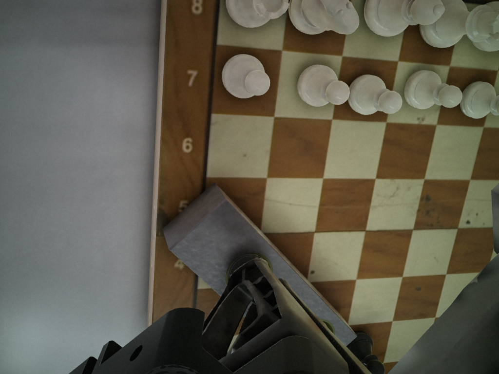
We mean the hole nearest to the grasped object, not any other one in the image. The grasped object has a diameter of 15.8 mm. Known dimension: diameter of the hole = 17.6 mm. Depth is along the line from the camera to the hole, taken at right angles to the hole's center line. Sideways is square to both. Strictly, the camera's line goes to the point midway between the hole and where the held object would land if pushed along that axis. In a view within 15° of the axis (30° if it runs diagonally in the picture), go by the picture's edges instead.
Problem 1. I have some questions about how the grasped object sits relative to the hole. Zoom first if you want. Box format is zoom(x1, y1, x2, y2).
zoom(190, 210, 290, 310)
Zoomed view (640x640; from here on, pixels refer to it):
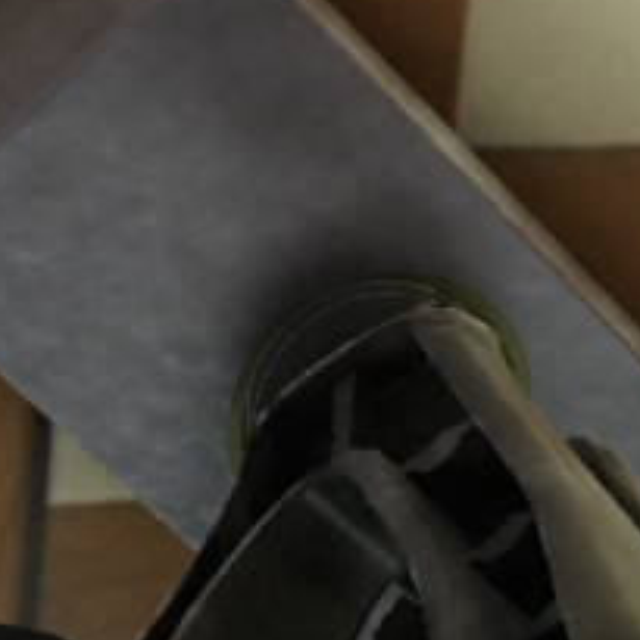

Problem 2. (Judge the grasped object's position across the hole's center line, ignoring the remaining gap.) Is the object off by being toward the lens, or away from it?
Toward the lens, 3.0 mm.

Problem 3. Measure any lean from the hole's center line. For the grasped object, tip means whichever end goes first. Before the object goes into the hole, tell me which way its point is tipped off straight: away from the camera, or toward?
Away

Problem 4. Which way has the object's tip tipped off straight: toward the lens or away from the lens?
Away from the lens, by 10°.
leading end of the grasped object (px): (373, 403)
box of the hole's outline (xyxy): [240, 286, 517, 540]
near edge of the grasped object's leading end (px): (312, 296)
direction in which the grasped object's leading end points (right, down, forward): [-0.20, -0.18, 0.96]
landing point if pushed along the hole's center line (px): (360, 379)
